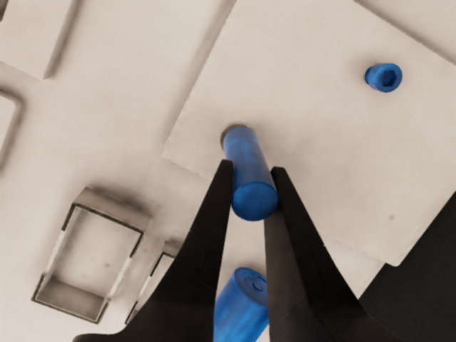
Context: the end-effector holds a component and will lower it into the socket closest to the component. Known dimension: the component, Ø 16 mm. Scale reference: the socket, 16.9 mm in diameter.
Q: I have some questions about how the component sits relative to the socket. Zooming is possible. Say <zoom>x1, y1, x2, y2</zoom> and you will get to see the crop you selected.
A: <zoom>190, 80, 330, 220</zoom>
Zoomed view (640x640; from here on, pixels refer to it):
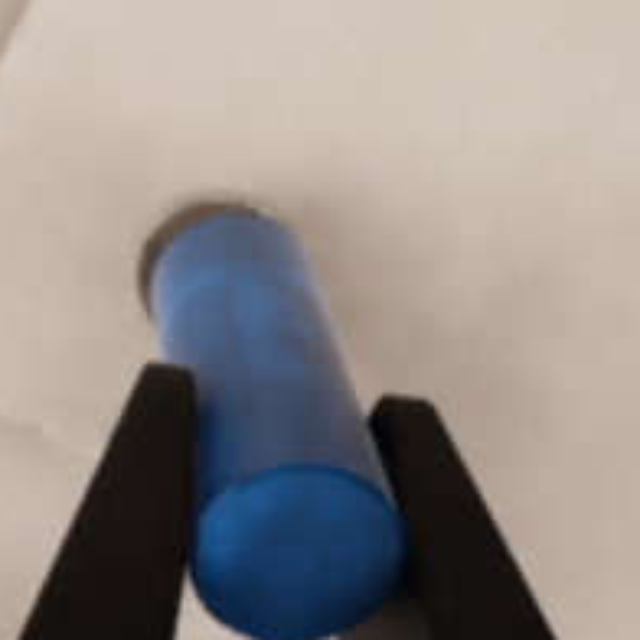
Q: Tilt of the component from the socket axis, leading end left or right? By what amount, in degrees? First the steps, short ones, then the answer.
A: Leading end at [232, 284]
30 mm back along its center line: [268, 434]
If it were straight, that would be at [265, 376]
The difference has a component of 4.3 px right
At about 12.19 px/mm, that's 4.3 / 12.19 = 0.4 mm
Its back end leans asin(0.4 / 30) = 1° that way, so its leading end points left
Final answer: left, 1°
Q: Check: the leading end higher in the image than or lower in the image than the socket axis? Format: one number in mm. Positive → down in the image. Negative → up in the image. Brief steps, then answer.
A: Leading end at [232, 284], socket at [217, 278]
Gap along the axis ≈ 19.2 mm
Pushed straight in, it lands at [217, 240]
Its miss has a component of 37.2 px up in the image
Scale that way ≈ 8.92 px/mm
Offset = 37.2 / 8.92 = 4.2 mm
Final answer: -4.2
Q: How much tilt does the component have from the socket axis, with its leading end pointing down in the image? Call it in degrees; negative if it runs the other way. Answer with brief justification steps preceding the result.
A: Leading end at [232, 284]
30 mm back along its center line: [268, 434]
If it were straight, that would be at [265, 376]
The difference has a component of 59.0 px down in the image
At about 11.55 px/mm, that's 59.0 / 11.55 = 5.1 mm
Its back end leans asin(5.1 / 30) = 10° that way, so its leading end points up in the image
Final answer: -10
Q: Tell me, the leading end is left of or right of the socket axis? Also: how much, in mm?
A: left, 0.1 mm
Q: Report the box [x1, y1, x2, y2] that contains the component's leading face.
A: [151, 209, 313, 356]
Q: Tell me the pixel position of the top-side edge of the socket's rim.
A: [218, 200]
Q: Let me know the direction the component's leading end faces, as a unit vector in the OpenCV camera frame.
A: [-0.07, -0.48, 0.88]
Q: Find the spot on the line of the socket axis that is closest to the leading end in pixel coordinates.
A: [233, 325]
